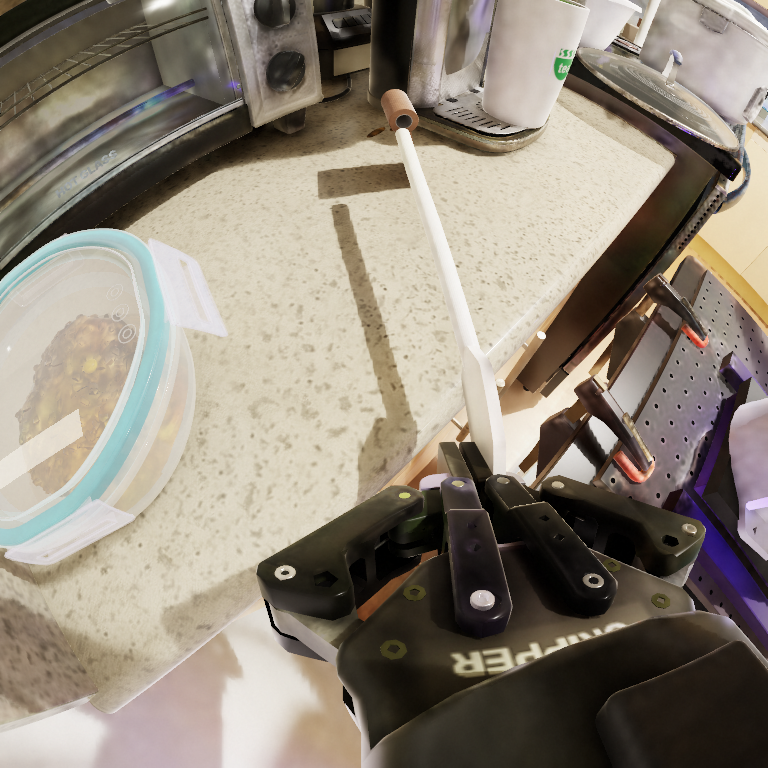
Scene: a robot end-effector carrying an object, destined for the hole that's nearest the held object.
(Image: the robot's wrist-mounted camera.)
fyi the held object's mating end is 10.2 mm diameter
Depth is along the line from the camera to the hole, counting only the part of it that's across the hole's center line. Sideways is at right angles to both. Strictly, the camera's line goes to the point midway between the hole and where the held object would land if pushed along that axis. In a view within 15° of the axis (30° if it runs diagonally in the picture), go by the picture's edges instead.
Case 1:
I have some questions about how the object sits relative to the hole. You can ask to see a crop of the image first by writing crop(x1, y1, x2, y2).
crop(360, 90, 460, 190)
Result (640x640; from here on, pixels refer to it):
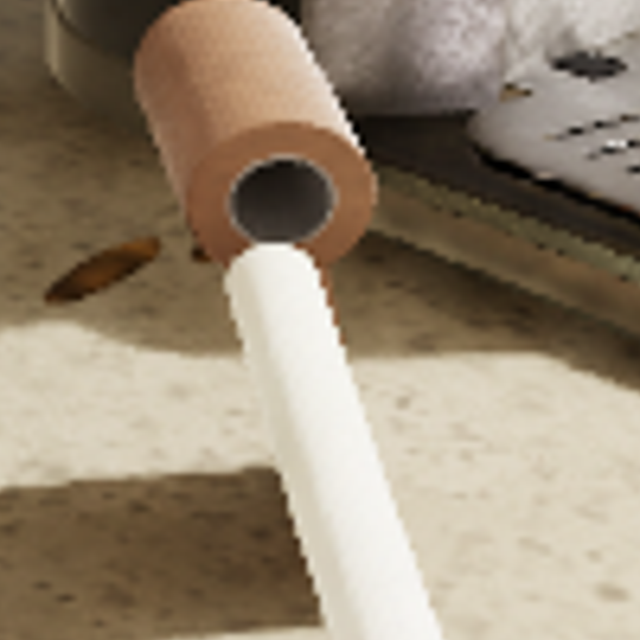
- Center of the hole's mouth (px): (281, 201)
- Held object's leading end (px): (269, 272)
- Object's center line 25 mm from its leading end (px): (304, 401)
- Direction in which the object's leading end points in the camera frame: [-0.12, -0.94, 0.31]
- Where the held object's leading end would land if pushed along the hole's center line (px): (252, 234)
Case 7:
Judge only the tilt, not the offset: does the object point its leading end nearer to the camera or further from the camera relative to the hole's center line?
Nearer
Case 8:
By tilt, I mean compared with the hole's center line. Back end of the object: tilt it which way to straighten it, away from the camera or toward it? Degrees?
Toward the camera, 5°
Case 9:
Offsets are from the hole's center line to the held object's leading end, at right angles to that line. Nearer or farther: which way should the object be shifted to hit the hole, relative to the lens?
Nearer
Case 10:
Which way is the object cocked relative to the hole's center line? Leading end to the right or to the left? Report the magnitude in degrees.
Right, 4 deg
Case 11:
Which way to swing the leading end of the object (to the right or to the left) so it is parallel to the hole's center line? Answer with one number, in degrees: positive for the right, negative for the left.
-4
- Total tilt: 7 deg
